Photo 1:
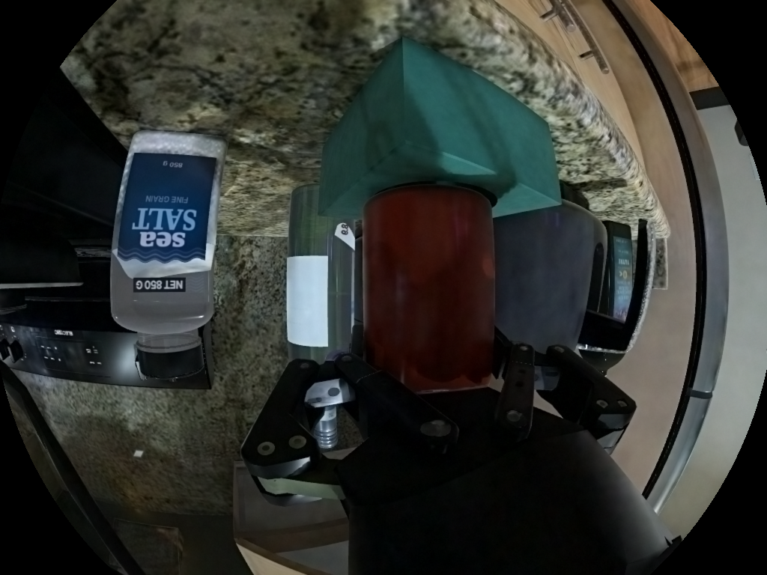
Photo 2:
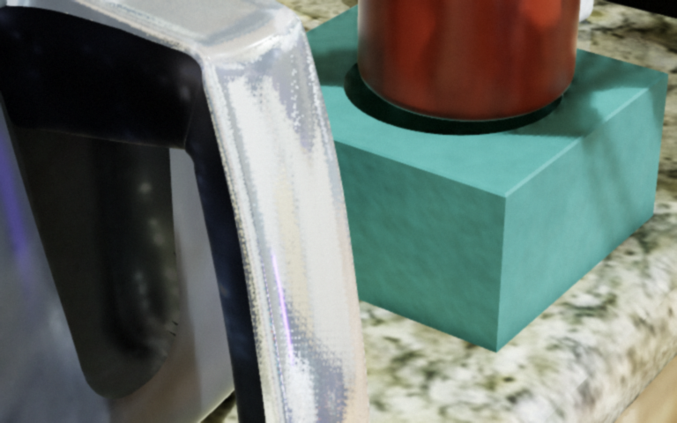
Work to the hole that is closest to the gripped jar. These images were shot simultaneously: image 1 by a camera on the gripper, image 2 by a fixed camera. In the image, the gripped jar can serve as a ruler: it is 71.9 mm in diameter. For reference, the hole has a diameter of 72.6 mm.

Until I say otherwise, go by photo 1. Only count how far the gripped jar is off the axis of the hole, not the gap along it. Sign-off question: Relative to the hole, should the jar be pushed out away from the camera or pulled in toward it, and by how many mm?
Out away from the camera, 4.3 mm
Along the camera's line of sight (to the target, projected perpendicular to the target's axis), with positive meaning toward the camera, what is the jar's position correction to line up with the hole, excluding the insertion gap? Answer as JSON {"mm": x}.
{"mm": -4.3}
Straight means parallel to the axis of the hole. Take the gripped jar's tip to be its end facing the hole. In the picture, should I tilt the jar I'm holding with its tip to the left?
No
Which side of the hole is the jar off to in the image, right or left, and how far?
Left, 4.3 mm
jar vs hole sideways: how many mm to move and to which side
4.3 mm, right
